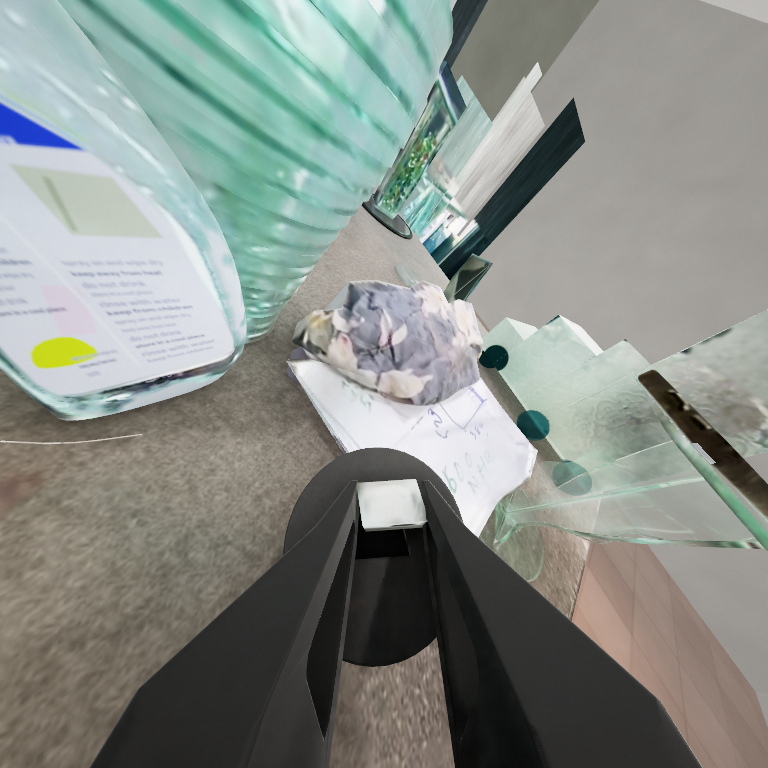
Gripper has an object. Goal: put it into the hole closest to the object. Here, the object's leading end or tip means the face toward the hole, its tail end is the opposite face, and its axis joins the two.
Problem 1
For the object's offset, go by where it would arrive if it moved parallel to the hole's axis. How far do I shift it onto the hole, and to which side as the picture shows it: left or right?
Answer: 7.0 mm to the left
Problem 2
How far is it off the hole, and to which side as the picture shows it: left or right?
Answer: 7.0 mm to the right
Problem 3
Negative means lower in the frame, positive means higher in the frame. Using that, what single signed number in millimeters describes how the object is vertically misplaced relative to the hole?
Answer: +9.0 mm
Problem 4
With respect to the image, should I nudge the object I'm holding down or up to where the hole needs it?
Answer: down
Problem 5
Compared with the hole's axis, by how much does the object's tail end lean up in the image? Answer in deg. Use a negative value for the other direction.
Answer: 1
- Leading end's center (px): [390, 509]
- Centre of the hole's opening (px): [374, 533]
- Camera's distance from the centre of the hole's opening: 12.4 cm
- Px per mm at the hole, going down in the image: 2.7
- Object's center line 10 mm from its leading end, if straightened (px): [390, 505]
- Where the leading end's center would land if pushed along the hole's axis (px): [390, 510]
